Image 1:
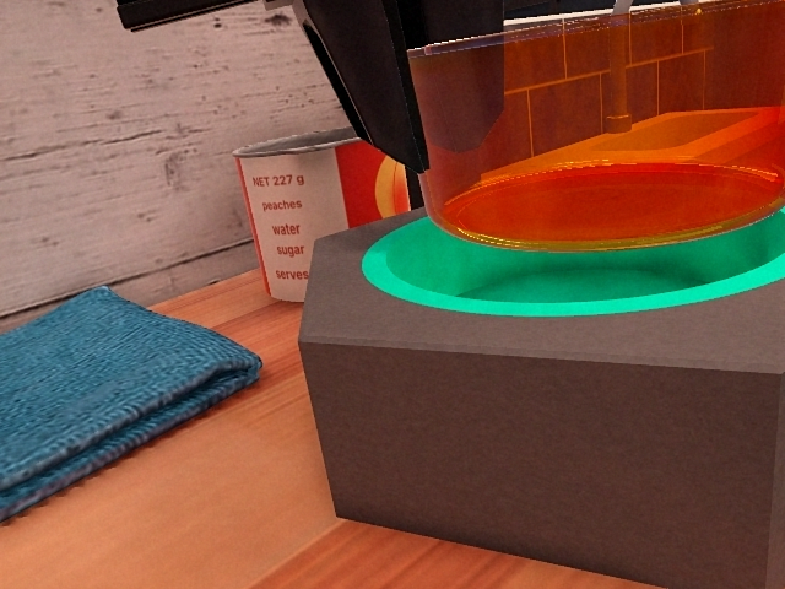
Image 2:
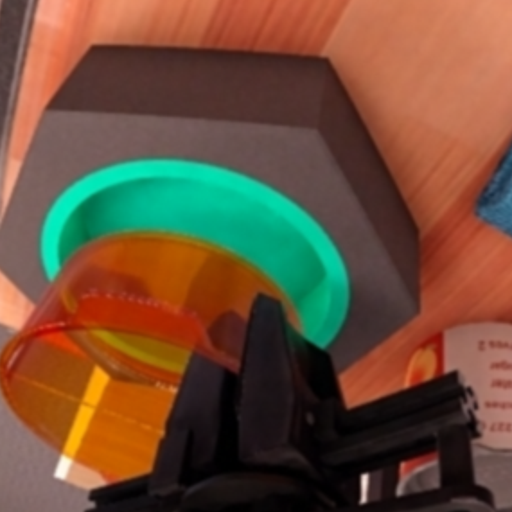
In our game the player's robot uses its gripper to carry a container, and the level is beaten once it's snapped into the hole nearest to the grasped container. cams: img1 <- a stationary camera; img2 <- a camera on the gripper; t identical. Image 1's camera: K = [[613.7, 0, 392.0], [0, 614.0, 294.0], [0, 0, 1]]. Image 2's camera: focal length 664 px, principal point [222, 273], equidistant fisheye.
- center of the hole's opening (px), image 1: [572, 232]
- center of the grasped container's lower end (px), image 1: [596, 204]
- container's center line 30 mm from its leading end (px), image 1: [593, 67]
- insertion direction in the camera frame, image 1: [0.15, 0.93, 0.34]
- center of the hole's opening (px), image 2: [189, 287]
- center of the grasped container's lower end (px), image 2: [178, 318]
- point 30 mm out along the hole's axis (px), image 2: [164, 368]
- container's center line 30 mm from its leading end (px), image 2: [152, 398]
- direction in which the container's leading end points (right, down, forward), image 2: [0.21, -0.71, 0.68]
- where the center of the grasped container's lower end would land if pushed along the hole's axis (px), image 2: [181, 310]
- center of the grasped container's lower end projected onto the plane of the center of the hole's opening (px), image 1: [597, 217]
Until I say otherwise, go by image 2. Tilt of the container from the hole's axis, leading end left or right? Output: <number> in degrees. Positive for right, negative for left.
1
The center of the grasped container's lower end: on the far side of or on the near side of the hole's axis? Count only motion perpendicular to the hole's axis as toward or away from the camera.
far side
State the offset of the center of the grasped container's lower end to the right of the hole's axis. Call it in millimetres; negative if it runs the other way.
-0.2
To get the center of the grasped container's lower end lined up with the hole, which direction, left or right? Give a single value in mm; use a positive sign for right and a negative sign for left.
0.2
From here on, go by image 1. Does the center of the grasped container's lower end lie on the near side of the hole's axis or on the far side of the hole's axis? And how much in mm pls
far side, 10.9 mm
